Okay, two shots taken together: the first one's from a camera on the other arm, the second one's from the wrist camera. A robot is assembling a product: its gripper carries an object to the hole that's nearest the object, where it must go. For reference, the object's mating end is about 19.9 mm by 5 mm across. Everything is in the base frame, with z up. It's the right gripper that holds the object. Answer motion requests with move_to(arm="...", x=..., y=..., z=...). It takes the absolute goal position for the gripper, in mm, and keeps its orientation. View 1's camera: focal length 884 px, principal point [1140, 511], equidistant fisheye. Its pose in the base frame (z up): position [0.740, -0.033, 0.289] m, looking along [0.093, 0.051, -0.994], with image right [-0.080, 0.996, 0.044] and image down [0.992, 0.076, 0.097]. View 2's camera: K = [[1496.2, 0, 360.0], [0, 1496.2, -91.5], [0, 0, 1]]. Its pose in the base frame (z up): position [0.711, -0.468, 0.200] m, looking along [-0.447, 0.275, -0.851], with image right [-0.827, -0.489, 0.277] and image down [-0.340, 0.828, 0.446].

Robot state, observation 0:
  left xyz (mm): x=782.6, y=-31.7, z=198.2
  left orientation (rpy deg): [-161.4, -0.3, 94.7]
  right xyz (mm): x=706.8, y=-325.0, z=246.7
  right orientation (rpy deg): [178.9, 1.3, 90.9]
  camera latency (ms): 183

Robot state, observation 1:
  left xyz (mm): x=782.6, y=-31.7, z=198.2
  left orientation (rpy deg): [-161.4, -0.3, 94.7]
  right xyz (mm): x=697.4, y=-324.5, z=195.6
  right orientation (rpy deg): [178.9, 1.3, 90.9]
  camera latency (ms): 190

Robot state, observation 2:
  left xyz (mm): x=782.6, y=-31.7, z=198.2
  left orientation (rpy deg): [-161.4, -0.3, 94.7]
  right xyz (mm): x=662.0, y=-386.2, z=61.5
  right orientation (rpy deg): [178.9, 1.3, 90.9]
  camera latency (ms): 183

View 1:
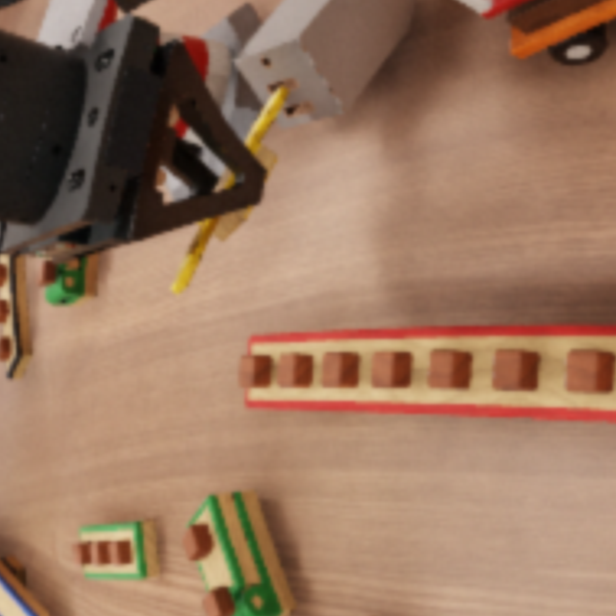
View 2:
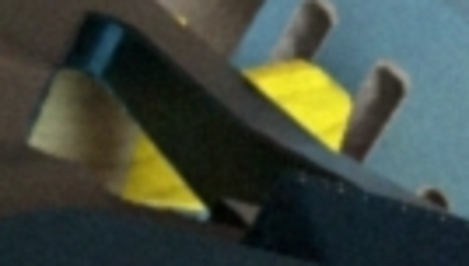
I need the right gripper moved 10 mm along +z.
move_to(arm="right", x=662.0, y=-386.2, z=71.5)
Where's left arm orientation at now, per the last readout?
[-161.4, -0.3, 94.7]
